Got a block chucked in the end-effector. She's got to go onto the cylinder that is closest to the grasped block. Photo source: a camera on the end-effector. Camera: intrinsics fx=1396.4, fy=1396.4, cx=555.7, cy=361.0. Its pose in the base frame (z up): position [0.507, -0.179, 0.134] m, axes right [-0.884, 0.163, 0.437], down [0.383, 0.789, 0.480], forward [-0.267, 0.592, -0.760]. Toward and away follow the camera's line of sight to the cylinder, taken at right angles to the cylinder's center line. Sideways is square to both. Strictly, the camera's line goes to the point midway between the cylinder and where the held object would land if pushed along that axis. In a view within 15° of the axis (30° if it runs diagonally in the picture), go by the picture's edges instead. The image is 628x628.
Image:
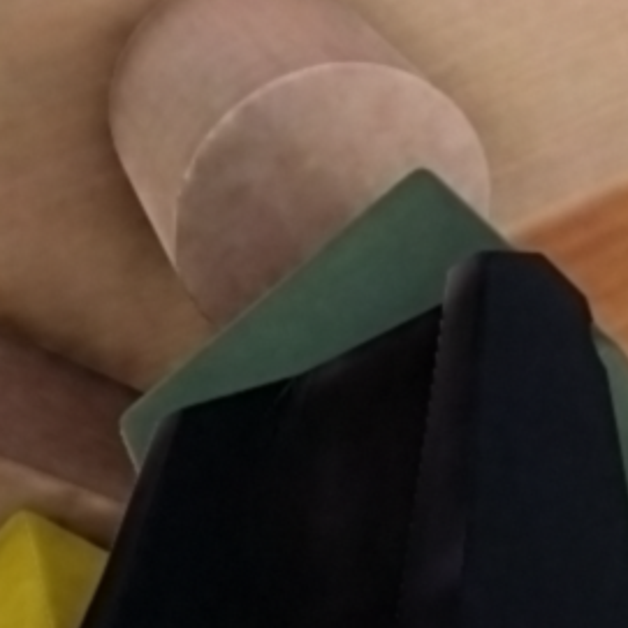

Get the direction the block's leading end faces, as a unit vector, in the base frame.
[0.00, 0.01, -1.00]
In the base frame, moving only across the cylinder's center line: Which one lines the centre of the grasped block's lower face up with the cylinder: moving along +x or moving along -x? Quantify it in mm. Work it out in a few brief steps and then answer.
Move right ≈ 6.0 mm, along [-0.96, -0.28, 0.00]
Move farther from the camera ≈ -1.5 mm, along [-0.28, 0.96, 0.00]
x: 6.0 × -0.96 + -1.5 × -0.28 = -5.3 mm
Answer: -x, 5.3 mm
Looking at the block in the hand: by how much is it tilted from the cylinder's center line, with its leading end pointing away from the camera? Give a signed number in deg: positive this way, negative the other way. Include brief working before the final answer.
If it were straight, the block would be seen about 37° from end-on
It's seen about 37° from end-on
Its tail end leans 37 - 37 = 0°
Answer: 0
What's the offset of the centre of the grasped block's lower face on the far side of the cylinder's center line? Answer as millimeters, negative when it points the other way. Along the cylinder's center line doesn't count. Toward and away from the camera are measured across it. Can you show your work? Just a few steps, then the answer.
Leading end at (377, 399), cylinder at (341, 223)
Gap along the axis ≈ 21.2 mm
Pushed straight on, it lands at (293, 276)
Its miss has a component of 15.4 px farther from the camera
Scale that way ≈ 10.11 px/mm
Offset = 15.4 / 10.11 = 1.5 mm
Answer: 1.5
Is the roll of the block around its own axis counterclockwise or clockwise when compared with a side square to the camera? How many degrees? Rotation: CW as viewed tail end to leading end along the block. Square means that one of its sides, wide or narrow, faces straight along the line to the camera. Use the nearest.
counterclockwise, 8°
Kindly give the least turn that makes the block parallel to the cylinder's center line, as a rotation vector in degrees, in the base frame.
[-1, 0, 0]
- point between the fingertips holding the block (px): (517, 472)
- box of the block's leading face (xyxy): [108, 153, 603, 610]
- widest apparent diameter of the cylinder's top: 333 px
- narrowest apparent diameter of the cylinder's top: 289 px
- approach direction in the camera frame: [-0.44, -0.48, 0.76]
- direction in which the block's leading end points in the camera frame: [-0.43, -0.47, 0.77]
